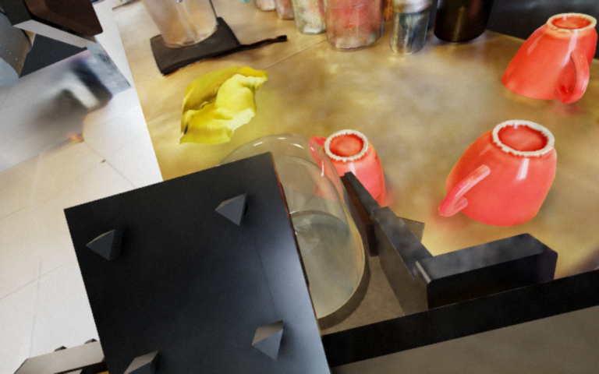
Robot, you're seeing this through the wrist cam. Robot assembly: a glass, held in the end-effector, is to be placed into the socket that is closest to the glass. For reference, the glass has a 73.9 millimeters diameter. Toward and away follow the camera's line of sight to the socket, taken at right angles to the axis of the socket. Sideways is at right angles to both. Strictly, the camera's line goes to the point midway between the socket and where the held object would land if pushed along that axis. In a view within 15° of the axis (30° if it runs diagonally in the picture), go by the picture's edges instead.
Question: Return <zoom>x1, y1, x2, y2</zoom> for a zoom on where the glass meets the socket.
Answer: <zoom>190, 150, 410, 370</zoom>
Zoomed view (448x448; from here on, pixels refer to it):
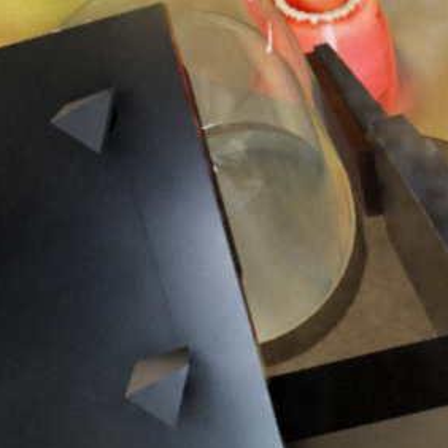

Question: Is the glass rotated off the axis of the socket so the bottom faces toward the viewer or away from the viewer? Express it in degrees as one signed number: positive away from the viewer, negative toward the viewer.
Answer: 0

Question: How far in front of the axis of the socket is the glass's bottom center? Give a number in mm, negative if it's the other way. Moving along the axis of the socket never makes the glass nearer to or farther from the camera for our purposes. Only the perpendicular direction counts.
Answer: -5

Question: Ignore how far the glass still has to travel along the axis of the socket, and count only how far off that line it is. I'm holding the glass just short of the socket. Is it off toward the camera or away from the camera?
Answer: It's off away from the camera.

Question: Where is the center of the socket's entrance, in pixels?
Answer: [241, 233]

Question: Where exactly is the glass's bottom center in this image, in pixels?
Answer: [232, 218]

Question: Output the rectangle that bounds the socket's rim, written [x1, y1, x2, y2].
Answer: [124, 130, 367, 369]

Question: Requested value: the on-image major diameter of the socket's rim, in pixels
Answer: 248 px

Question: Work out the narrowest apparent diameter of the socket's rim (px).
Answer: 234 px

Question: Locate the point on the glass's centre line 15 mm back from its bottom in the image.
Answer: [222, 196]

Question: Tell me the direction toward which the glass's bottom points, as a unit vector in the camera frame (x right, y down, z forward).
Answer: [0.21, 0.61, 0.76]

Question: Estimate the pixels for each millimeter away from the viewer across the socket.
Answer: 3.1

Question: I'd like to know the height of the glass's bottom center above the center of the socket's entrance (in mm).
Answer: 3 mm

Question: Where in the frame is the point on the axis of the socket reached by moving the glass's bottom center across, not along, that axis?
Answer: [240, 230]

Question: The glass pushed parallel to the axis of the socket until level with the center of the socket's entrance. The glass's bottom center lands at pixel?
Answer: [234, 222]

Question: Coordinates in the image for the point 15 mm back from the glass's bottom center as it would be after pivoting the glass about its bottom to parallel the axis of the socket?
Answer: [223, 196]

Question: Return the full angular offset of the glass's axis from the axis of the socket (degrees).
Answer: 1°
